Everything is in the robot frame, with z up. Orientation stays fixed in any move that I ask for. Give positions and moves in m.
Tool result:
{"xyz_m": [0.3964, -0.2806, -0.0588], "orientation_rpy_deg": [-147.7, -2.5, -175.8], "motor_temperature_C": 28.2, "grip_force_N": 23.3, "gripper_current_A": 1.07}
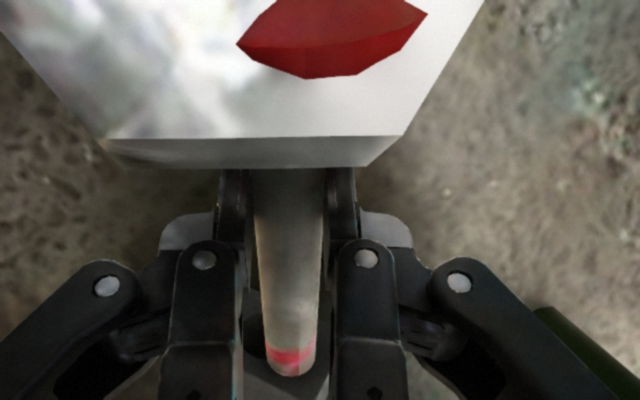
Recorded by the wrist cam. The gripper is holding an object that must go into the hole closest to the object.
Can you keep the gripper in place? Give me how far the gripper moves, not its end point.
[0.0000, 0.0000, 0.0000]

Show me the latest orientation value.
[-147.7, -2.5, -175.8]
